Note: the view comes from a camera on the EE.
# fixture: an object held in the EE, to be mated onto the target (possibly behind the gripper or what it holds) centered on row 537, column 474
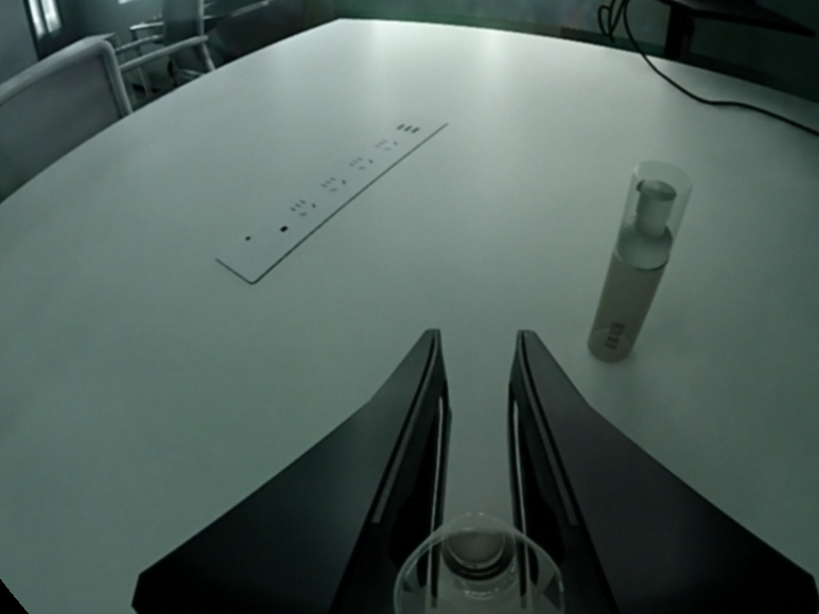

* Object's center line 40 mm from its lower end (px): (480, 602)
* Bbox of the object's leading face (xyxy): [422, 513, 531, 609]
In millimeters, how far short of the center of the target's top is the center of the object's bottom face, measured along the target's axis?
Hard to tell from nearly end-on: about 0 to 11 mm. A side view would help.
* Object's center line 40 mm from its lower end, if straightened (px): (468, 539)
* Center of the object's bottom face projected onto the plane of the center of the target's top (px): (477, 564)
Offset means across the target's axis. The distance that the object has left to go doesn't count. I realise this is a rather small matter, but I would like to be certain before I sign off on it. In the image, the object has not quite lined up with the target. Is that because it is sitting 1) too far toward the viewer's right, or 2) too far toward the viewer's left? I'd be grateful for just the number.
1
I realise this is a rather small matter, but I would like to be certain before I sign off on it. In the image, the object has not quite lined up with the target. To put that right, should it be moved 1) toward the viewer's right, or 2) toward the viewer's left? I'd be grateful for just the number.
2
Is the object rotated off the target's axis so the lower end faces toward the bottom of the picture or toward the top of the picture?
Up
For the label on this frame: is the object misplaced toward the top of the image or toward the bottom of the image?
Bottom
